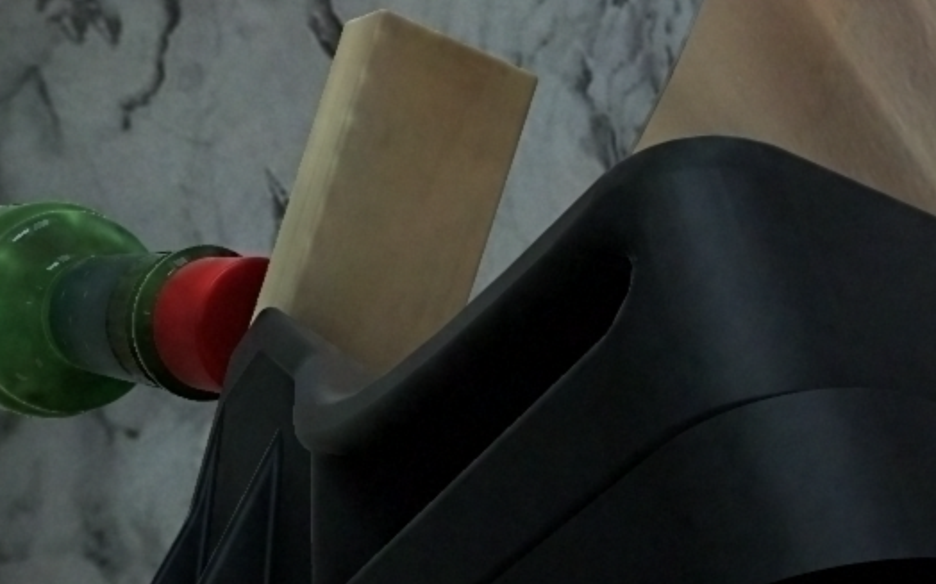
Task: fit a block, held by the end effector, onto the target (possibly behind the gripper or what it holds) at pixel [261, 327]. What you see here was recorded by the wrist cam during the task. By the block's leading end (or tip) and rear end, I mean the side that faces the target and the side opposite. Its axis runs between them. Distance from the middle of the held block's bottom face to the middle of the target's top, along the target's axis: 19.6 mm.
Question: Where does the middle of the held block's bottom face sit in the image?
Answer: (343, 296)
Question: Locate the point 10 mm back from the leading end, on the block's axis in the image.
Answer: (367, 304)
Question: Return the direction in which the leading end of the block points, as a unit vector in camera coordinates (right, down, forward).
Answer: [-0.37, -0.13, 0.92]
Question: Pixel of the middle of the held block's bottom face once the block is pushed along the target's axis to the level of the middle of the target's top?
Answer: (273, 294)
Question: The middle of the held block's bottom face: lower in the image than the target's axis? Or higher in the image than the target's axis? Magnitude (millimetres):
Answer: Higher, 6 mm
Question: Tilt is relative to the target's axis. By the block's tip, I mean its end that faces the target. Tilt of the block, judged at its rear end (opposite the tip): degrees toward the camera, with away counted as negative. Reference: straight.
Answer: 15°
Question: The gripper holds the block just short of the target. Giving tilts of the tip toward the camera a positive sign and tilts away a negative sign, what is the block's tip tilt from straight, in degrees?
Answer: -15°
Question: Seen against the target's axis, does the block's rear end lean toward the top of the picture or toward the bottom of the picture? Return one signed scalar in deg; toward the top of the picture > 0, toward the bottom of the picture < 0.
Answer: -6
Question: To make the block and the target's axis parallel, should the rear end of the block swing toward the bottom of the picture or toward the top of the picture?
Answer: Up
